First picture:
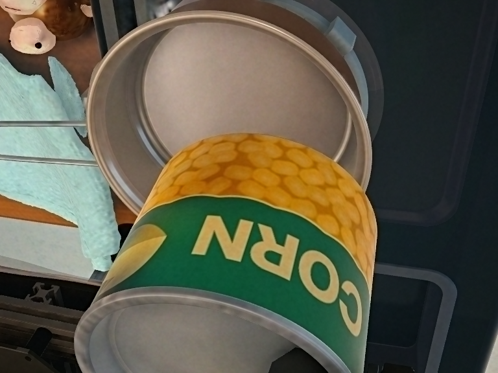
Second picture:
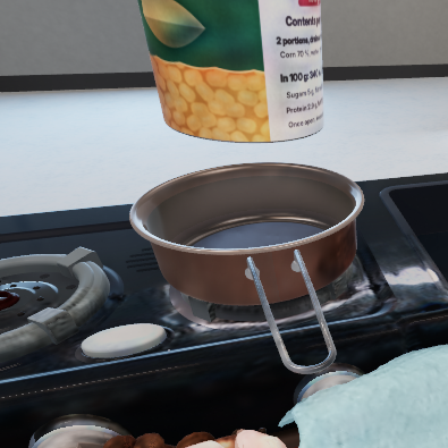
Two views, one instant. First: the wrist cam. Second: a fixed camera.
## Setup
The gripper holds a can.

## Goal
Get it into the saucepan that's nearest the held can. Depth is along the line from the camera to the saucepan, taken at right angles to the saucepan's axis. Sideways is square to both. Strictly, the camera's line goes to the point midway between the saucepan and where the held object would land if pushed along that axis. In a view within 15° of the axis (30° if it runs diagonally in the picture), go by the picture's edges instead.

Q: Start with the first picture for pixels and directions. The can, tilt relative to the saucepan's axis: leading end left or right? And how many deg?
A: left, 1°

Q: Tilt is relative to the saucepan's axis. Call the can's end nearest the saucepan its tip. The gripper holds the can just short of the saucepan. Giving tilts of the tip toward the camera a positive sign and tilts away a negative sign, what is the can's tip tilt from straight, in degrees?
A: +4°

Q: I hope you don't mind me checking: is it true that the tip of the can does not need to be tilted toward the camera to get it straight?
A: Yes
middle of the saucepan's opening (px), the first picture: (223, 154)
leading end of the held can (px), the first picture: (262, 222)
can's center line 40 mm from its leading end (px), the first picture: (228, 335)
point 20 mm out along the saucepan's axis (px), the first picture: (206, 189)
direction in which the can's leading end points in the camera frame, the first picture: [0.23, -0.65, 0.73]
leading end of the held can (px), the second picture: (247, 120)
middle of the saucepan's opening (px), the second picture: (254, 199)
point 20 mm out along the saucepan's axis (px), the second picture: (245, 154)
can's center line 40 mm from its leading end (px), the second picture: (235, 13)
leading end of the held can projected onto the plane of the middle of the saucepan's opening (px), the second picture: (259, 183)
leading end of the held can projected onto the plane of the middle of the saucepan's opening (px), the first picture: (280, 168)
